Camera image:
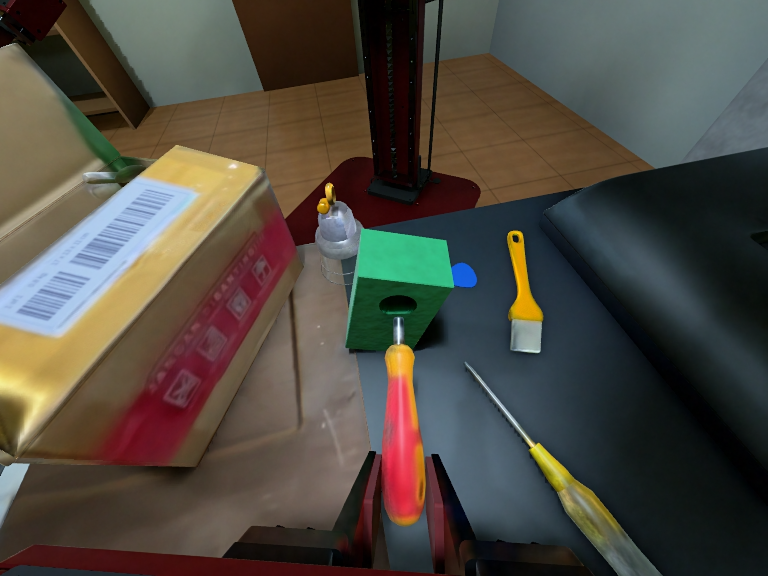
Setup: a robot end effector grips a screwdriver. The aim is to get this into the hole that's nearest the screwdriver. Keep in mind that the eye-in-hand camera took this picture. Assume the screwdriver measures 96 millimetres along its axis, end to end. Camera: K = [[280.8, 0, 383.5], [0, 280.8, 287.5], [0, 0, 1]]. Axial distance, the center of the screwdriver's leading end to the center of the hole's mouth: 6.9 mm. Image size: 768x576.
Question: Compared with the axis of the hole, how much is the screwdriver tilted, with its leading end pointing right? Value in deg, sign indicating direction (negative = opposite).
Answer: 0

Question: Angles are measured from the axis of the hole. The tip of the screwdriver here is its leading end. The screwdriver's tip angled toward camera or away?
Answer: toward

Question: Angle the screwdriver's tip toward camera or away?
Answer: away

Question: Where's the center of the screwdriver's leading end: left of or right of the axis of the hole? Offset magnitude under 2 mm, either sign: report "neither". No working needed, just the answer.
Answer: neither

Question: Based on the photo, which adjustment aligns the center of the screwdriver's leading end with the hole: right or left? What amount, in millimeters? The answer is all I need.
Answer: 0.1 mm left

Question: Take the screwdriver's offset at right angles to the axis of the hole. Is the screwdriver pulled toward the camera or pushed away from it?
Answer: pushed

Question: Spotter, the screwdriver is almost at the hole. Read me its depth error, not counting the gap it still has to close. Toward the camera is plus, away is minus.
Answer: -2.2 mm
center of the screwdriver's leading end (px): (398, 318)
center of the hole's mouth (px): (397, 306)
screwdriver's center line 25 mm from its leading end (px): (399, 362)
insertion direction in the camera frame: [0.01, -0.81, 0.58]
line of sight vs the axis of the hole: 58 degrees
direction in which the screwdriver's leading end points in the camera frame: [-0.01, -0.92, 0.39]
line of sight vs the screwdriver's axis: 73 degrees
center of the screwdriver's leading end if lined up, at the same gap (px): (398, 316)
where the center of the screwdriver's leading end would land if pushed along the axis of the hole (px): (398, 307)
